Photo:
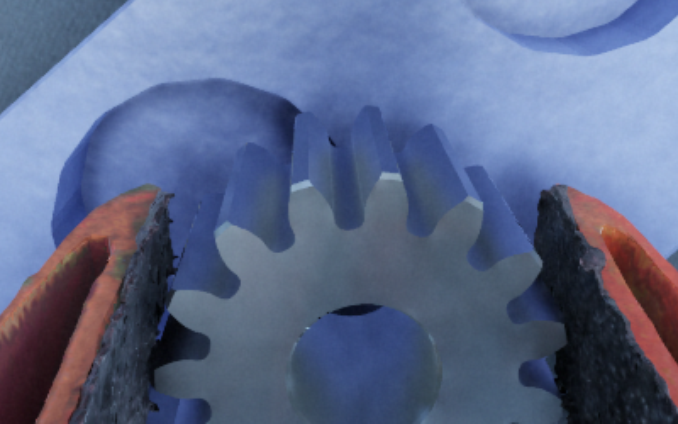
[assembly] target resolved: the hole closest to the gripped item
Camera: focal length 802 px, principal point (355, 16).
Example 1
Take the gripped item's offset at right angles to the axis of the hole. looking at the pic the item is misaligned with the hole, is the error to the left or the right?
to the right

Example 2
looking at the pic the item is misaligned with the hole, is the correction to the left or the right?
to the left

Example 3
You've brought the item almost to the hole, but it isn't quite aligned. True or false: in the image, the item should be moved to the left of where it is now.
True
